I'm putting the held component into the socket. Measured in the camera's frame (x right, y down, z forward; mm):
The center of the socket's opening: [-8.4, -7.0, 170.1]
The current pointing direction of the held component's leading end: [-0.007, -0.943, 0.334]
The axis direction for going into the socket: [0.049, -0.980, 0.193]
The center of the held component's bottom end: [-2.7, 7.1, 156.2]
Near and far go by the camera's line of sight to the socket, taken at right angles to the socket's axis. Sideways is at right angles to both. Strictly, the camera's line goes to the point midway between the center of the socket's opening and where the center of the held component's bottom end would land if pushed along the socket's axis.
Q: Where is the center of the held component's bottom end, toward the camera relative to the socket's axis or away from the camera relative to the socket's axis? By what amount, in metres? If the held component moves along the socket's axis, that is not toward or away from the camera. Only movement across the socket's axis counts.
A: Toward, 0.0112 m
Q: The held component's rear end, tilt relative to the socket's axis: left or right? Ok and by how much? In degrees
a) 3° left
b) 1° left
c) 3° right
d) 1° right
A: c
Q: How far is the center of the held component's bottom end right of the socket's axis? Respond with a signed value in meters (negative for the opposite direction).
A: 0.0060
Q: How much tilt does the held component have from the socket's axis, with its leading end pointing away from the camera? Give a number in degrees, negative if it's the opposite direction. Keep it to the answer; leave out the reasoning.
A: 9
